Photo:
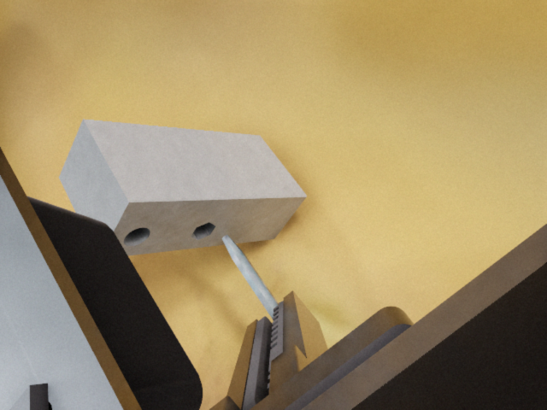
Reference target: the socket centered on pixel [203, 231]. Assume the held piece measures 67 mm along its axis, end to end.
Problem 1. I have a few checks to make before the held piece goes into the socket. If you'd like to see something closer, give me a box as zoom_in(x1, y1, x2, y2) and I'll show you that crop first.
zoom_in(170, 200, 290, 320)
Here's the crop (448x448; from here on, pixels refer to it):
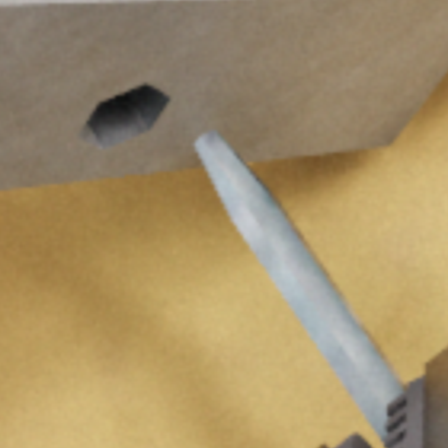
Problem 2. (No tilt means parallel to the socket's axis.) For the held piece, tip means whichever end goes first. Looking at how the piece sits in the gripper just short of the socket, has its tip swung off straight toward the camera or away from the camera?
Its tip has swung 5° toward the camera.
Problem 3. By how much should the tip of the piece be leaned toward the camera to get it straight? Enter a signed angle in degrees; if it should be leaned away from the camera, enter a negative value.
-5°
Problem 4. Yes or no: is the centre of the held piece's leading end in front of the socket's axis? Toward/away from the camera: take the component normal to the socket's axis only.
No
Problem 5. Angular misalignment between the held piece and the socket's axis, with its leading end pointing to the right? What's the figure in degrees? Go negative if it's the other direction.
-1
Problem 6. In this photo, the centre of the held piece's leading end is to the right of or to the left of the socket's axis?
Right
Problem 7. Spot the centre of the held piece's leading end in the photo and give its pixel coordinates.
[206, 138]
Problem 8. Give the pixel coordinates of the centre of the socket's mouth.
[124, 117]
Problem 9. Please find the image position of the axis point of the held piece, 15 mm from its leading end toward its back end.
[299, 274]
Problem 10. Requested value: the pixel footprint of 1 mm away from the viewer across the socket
5.9
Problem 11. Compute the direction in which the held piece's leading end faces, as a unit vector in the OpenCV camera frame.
[-0.55, -0.74, 0.39]
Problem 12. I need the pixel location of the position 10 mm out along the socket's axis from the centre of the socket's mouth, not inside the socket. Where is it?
[182, 208]
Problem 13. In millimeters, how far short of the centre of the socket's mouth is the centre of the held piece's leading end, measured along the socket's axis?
1.6 mm
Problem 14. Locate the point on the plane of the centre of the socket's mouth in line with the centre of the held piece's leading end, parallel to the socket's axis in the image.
[197, 125]
